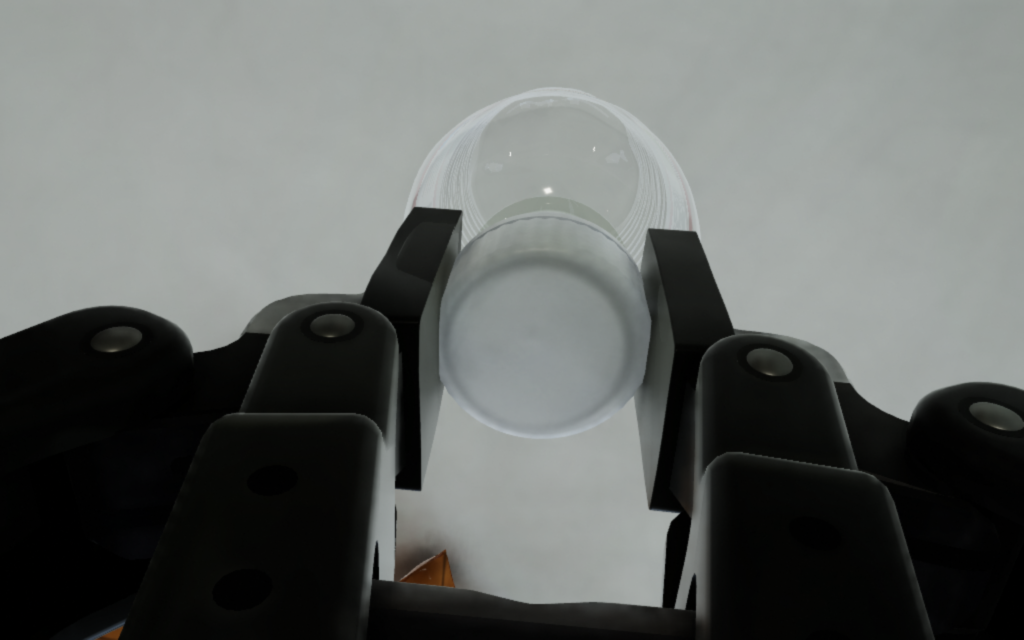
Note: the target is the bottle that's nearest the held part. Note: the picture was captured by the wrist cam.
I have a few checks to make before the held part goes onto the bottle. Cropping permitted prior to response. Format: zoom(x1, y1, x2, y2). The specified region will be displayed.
zoom(410, 30, 770, 390)
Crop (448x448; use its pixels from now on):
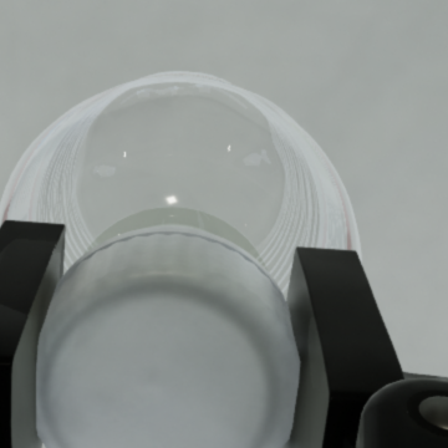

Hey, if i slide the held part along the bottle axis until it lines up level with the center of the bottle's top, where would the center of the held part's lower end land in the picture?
[170, 290]

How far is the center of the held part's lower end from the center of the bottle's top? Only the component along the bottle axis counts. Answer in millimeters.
Can't tell exactly from nearly end-on: about 18 to 34 mm. A look from the side would help.

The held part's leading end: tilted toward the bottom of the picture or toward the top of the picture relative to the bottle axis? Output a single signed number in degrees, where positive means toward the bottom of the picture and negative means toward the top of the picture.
-5

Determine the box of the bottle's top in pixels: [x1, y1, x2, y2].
[67, 207, 275, 411]

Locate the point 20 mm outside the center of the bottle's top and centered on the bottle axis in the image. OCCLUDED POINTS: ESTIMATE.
[168, 348]

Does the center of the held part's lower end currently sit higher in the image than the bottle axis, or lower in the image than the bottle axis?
higher

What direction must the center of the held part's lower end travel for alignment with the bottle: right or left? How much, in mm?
0.1 mm right

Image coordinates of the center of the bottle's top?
[170, 311]

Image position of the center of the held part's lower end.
[166, 345]

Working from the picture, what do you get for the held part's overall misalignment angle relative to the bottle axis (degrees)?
5
